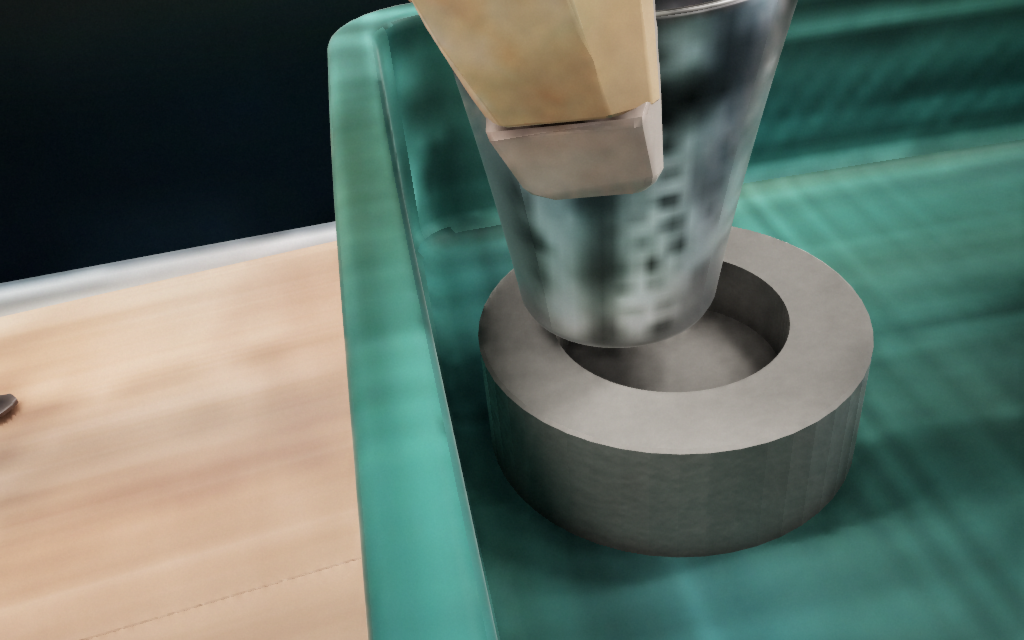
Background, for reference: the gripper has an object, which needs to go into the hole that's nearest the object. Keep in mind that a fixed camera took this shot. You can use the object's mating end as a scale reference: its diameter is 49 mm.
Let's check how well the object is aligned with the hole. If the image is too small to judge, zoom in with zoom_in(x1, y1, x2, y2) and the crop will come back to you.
zoom_in(330, 0, 870, 540)
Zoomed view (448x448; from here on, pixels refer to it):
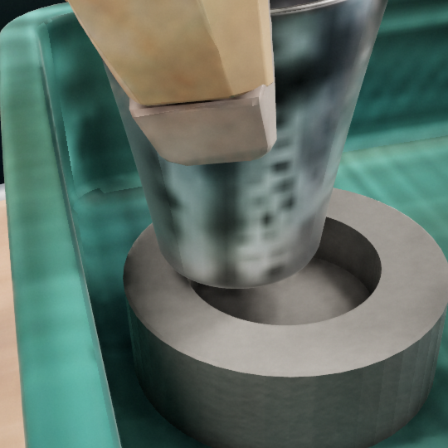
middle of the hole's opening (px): (281, 262)
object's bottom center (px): (238, 243)
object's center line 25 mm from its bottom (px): (236, 165)
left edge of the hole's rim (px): (185, 262)
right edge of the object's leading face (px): (317, 243)
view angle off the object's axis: 55°
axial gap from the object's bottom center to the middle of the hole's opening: 5 mm
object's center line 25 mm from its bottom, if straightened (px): (236, 165)
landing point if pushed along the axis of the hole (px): (238, 256)

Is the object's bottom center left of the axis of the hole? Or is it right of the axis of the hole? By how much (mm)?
left, 12 mm

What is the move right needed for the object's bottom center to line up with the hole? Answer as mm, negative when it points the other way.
12

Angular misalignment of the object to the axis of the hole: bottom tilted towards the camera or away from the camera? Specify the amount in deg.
away, 1°

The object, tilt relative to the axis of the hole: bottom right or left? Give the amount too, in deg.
0°

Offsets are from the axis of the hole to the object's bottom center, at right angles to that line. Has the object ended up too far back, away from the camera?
Yes

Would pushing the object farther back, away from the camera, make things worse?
Yes
